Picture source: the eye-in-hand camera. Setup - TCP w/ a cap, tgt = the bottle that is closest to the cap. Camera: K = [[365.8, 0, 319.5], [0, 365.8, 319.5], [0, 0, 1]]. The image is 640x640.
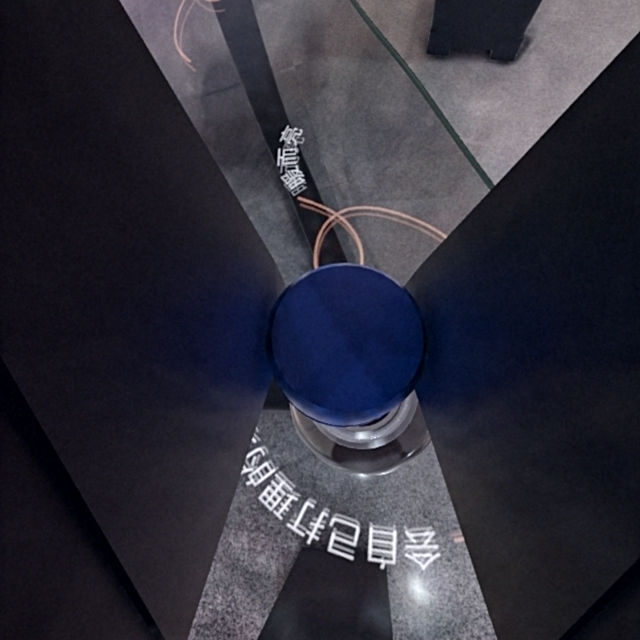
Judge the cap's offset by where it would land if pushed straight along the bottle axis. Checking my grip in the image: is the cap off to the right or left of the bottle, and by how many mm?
Left, 3.2 mm
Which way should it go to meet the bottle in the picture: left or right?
Right
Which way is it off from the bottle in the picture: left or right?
Left
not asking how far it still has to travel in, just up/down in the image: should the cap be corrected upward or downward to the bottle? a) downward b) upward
a
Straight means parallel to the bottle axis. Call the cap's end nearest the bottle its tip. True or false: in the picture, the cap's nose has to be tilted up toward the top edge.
True
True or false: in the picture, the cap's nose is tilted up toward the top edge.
False
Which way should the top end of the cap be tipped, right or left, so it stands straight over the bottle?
It should be tipped left.
